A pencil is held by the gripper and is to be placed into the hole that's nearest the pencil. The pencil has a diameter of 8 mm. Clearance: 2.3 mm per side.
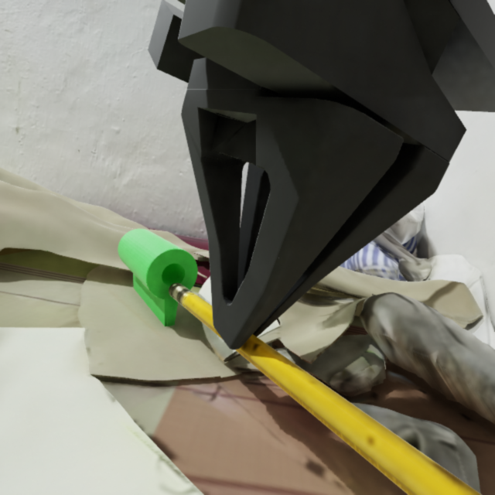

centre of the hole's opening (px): (173, 275)
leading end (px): (175, 289)
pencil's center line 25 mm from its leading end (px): (196, 306)
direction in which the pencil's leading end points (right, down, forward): [-0.59, -0.18, 0.79]
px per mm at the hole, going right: 1.9
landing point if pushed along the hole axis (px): (173, 287)
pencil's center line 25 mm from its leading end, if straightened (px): (196, 307)
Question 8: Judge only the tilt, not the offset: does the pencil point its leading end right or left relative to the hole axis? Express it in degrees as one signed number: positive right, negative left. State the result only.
-1
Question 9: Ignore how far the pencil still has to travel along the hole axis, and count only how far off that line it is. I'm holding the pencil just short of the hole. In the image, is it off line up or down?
down
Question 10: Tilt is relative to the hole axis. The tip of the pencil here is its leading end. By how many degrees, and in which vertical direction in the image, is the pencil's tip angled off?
2° down
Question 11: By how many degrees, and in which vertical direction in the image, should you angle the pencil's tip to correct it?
2° up
